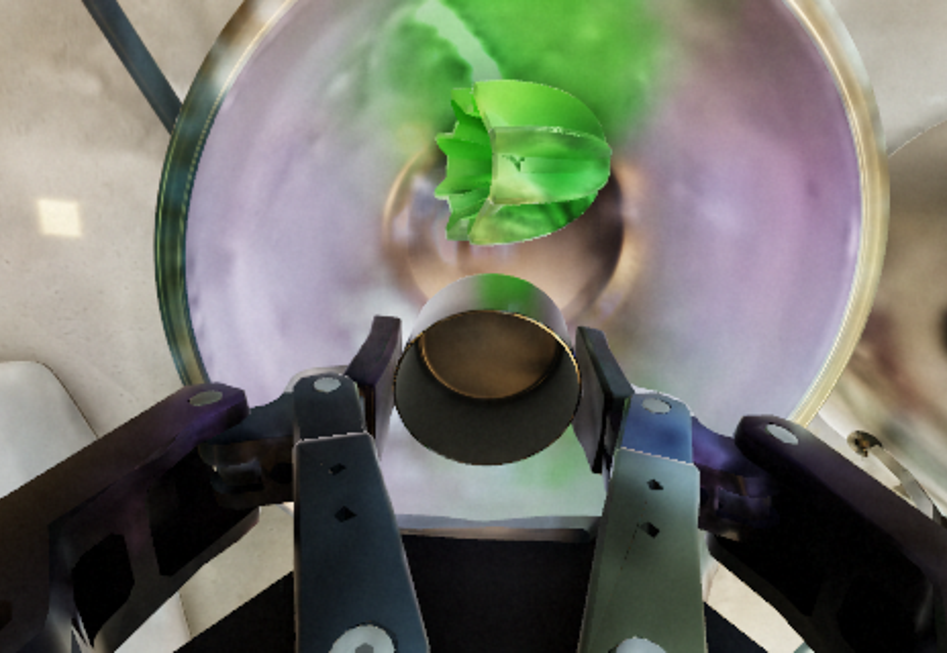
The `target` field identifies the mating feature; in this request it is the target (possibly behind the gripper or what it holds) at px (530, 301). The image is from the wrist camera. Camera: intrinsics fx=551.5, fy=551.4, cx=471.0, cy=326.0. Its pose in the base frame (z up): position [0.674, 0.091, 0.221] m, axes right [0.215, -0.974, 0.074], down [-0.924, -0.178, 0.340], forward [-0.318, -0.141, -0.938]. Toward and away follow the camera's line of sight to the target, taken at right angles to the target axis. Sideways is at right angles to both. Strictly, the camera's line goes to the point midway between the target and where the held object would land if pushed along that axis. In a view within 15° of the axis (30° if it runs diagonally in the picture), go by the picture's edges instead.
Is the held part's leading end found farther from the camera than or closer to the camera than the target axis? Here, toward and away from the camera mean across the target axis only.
farther
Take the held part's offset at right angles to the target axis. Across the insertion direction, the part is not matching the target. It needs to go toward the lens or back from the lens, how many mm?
Toward the lens, 4.2 mm.
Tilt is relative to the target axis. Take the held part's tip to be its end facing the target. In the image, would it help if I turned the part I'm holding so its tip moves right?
No
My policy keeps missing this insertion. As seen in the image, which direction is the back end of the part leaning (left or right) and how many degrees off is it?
Left, 7 degrees
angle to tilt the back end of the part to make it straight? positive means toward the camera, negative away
+3°
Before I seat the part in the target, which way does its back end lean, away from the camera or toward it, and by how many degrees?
Away from the camera, by 3 degrees.
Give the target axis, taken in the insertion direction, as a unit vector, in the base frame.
[0.00, 0.00, -1.00]
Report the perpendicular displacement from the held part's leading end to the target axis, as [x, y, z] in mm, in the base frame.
[11.9, -9.6, 0.0]
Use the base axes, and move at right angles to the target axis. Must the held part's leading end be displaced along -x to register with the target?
no
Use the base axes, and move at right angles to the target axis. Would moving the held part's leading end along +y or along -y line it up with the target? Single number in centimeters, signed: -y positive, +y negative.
0.96
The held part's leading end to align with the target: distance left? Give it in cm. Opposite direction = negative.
-1.47
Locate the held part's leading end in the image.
(489, 341)
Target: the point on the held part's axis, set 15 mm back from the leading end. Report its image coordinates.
(490, 369)
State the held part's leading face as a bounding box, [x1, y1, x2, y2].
[414, 271, 566, 403]
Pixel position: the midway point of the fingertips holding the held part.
(486, 353)
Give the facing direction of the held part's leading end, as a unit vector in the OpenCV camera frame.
[0.02, -0.43, 0.90]
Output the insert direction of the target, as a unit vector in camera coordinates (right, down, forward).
[-0.07, -0.34, 0.94]
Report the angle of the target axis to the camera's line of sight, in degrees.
20
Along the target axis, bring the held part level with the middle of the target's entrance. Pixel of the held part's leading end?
(487, 334)
